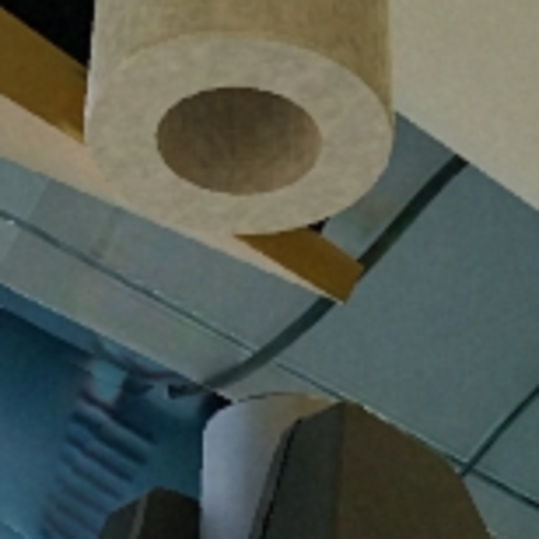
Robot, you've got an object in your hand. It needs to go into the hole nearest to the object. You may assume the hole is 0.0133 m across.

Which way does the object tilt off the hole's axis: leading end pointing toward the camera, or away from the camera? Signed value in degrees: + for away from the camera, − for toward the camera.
0
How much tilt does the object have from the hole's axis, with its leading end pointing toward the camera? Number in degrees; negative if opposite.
0
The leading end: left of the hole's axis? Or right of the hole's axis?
Right
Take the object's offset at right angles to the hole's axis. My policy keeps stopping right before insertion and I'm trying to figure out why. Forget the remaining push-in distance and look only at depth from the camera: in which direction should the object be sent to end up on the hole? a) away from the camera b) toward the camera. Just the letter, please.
a
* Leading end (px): (289, 429)
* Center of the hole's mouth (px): (238, 142)
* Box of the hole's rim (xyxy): [155, 86, 321, 194]
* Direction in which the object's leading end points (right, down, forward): [0.01, -0.81, 0.58]
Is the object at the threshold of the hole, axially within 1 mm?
No
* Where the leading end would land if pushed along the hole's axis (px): (291, 132)
